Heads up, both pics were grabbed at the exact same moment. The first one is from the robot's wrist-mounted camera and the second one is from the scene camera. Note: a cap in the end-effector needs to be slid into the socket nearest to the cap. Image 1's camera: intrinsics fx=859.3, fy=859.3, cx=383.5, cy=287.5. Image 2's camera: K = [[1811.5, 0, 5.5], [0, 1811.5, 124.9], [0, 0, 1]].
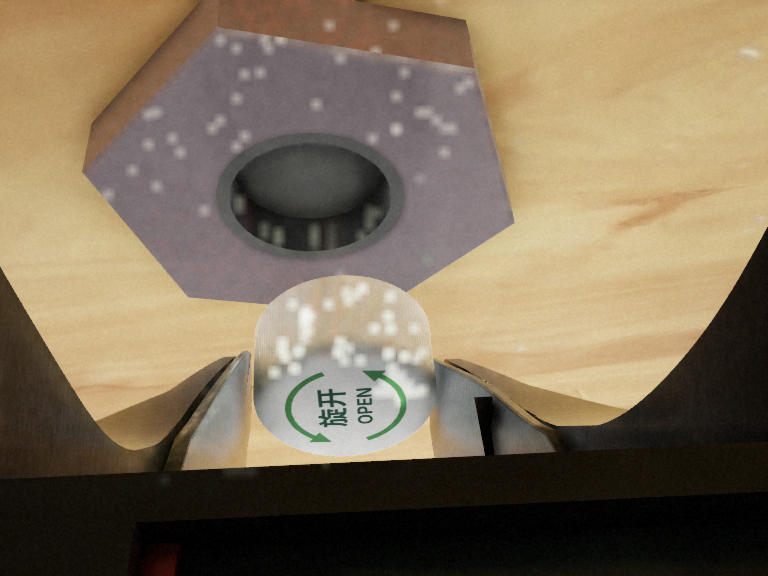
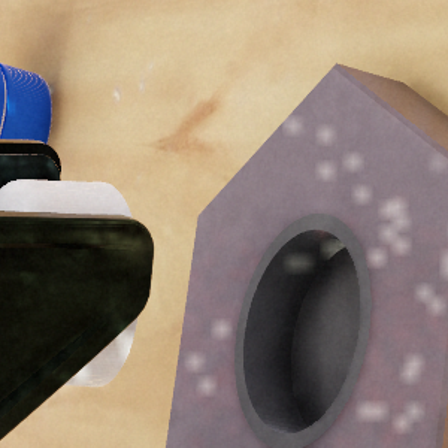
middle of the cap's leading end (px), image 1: [342, 338]
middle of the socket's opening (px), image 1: [310, 201]
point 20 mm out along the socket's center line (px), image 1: [312, 283]
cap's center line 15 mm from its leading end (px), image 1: [346, 406]
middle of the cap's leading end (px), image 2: [98, 284]
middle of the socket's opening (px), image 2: [299, 330]
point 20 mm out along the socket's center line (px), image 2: [186, 305]
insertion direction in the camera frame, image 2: [0.90, 0.23, 0.37]
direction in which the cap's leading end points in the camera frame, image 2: [0.94, 0.06, 0.35]
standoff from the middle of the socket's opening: 32.4 mm
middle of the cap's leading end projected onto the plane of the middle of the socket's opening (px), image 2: [281, 324]
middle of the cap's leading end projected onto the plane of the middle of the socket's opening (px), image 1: [337, 198]
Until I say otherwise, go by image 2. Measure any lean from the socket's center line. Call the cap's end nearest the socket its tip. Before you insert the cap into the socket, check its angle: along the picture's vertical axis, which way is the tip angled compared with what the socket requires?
Up
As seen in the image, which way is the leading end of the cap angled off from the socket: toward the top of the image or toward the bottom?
top
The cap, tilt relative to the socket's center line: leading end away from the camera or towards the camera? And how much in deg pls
towards, 2 deg
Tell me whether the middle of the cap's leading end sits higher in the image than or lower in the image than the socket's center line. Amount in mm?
higher, 0.3 mm
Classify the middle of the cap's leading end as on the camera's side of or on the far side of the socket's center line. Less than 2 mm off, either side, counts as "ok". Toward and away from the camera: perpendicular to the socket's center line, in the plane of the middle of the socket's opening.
far side
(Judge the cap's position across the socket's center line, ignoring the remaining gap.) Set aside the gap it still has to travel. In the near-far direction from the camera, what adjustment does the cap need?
Move it nearer the camera.
